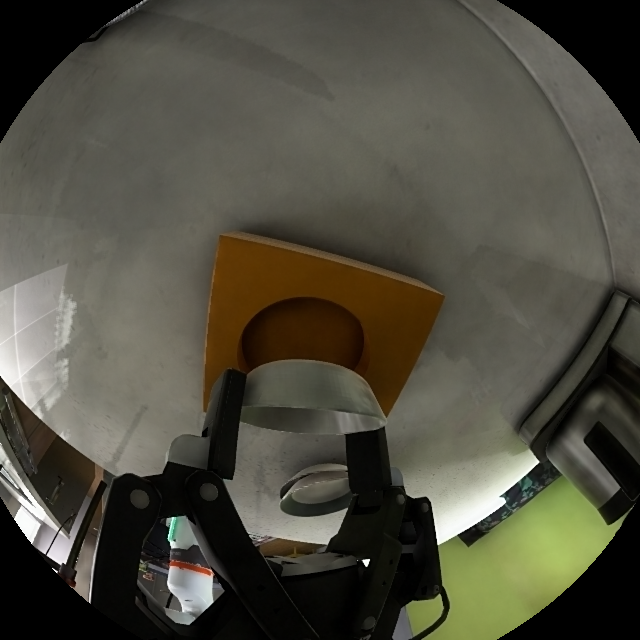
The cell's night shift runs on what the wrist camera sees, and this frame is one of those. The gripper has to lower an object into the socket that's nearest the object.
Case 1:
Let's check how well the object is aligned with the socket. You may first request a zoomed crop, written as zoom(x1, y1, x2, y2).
zoom(190, 240, 470, 520)
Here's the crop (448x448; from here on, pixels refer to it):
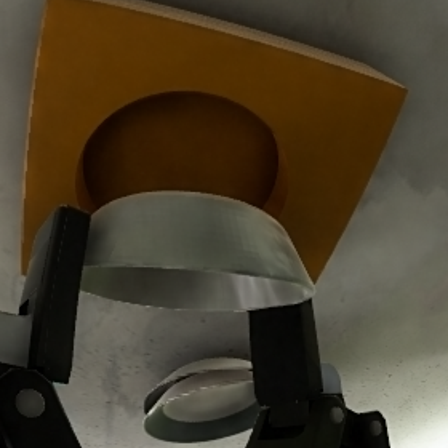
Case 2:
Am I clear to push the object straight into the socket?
No. Swing the object's rear end 9° right and 34° to the near side, pivoting on its leading end. Then slide it straight in.
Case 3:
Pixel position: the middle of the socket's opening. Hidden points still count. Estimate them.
(183, 193)
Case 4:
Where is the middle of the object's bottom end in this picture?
(188, 218)
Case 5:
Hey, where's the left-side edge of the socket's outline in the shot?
(77, 201)
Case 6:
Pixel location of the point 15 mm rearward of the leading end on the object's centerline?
(185, 269)
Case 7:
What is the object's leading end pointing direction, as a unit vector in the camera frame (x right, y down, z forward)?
[0.05, -0.84, 0.55]
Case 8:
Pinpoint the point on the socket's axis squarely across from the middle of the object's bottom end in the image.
(185, 218)
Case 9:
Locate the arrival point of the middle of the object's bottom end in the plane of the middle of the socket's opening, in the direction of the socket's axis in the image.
(186, 194)
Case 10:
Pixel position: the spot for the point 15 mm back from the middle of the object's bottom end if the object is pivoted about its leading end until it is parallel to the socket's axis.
(192, 252)
